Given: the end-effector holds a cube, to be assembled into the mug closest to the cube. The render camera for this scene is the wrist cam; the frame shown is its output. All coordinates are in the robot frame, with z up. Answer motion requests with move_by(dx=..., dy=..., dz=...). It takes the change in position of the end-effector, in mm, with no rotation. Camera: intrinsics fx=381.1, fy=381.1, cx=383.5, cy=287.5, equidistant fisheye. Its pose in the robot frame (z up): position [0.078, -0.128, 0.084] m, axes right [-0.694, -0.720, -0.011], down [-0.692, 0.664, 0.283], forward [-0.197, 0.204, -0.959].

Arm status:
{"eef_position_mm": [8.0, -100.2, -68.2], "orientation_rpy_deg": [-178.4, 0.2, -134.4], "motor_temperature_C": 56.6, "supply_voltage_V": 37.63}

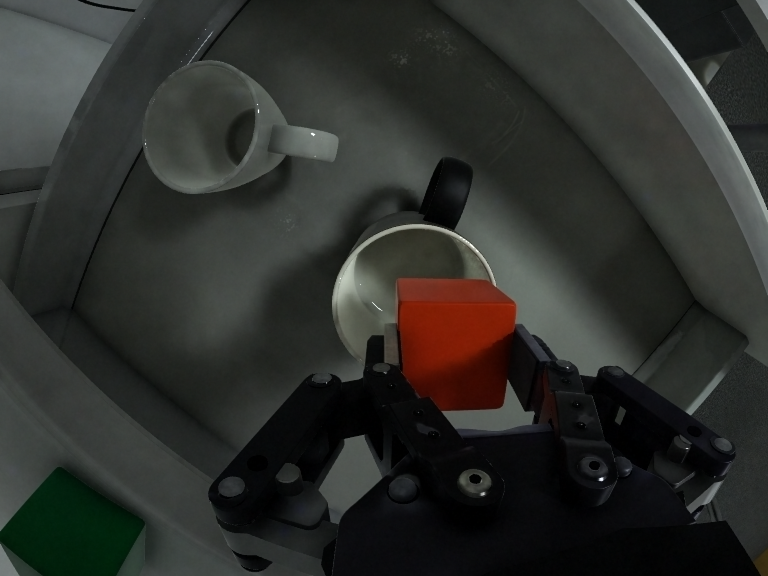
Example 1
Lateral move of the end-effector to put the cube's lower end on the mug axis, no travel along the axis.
move_by(dx=14.5, dy=4.1, dz=0.0)

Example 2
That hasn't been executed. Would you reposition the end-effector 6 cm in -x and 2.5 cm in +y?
move_by(dx=-60.0, dy=25.0, dz=0.0)

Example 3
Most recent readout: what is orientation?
[-178.4, 0.2, -134.4]
